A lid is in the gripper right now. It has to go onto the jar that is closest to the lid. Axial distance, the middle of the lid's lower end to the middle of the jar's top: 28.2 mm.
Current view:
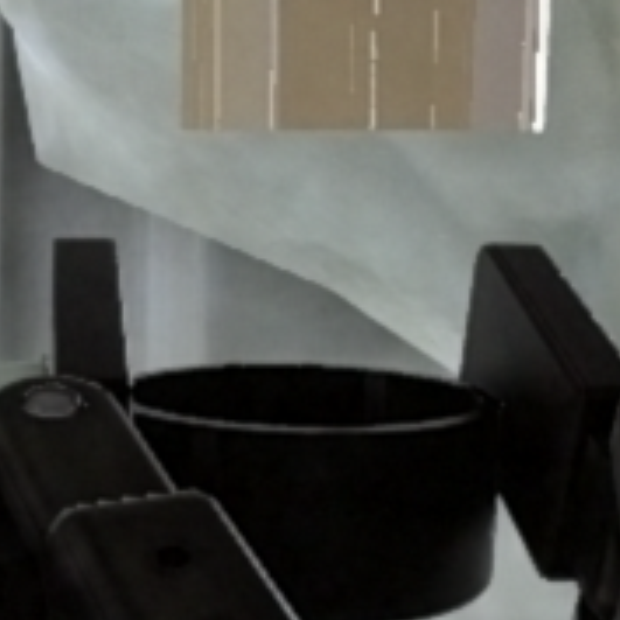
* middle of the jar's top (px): (358, 132)
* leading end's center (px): (299, 392)
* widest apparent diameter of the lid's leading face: 404 px
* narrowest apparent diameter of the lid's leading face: 70 px
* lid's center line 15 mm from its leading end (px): (295, 524)
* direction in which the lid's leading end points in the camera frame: [0.01, -0.98, -0.19]
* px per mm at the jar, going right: 9.5
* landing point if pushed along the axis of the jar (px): (307, 132)
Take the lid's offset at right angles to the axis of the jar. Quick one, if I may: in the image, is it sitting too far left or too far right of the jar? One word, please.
left
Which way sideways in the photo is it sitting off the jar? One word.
left
